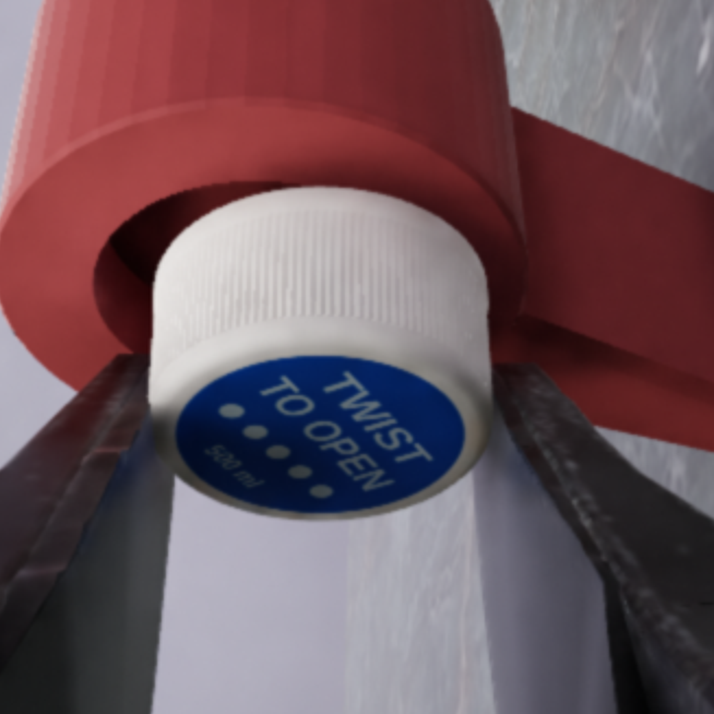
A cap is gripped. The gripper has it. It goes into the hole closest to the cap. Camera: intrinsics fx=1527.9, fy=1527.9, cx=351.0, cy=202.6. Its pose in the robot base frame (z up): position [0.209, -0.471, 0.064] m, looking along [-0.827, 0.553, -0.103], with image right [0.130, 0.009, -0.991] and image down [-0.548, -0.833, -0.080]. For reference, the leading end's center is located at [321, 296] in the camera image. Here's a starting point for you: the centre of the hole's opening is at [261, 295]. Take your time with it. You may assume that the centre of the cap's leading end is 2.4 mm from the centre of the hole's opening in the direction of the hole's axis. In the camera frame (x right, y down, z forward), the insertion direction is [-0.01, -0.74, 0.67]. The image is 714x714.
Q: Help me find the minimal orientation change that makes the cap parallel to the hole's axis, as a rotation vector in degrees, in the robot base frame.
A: [0, 0, 1]
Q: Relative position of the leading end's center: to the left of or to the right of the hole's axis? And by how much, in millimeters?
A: right, 6 mm
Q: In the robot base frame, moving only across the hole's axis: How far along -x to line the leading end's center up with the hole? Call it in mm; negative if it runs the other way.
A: 3
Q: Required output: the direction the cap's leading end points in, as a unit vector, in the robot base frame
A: [-0.13, 0.99, 0.00]
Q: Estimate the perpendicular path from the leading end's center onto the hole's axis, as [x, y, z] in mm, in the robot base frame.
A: [-3.5, -0.5, 5.3]
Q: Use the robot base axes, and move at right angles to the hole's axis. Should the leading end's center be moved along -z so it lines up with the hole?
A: no
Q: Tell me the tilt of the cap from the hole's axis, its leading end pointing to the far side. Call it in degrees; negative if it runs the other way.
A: -1
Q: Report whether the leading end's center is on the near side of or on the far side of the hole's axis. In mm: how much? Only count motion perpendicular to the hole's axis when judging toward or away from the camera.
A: near side, 3 mm
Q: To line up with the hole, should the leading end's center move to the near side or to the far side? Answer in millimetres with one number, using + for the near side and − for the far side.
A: -3
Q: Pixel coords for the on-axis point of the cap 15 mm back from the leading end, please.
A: [320, 433]
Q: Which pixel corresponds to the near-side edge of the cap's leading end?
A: [326, 185]
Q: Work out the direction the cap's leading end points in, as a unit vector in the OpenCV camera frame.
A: [-0.01, -0.75, 0.66]
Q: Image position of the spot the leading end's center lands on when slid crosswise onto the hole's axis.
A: [260, 315]
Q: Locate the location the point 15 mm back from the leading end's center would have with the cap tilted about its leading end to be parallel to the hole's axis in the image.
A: [320, 432]
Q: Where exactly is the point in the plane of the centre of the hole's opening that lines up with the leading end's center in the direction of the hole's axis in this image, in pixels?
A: [321, 275]
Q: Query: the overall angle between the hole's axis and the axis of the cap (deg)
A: 1°
